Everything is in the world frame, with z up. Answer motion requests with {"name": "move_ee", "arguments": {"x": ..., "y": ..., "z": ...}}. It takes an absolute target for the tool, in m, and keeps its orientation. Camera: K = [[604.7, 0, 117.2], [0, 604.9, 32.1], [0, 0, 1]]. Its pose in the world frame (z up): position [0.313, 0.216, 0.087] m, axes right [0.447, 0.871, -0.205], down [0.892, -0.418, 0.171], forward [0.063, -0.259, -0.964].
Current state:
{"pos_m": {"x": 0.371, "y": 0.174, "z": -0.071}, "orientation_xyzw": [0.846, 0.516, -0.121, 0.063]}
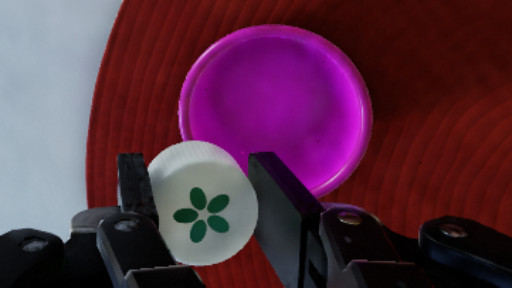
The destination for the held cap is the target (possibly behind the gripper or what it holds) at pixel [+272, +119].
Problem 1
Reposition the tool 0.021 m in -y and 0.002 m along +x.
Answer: {"name": "move_ee", "arguments": {"x": 0.373, "y": 0.153, "z": -0.071}}
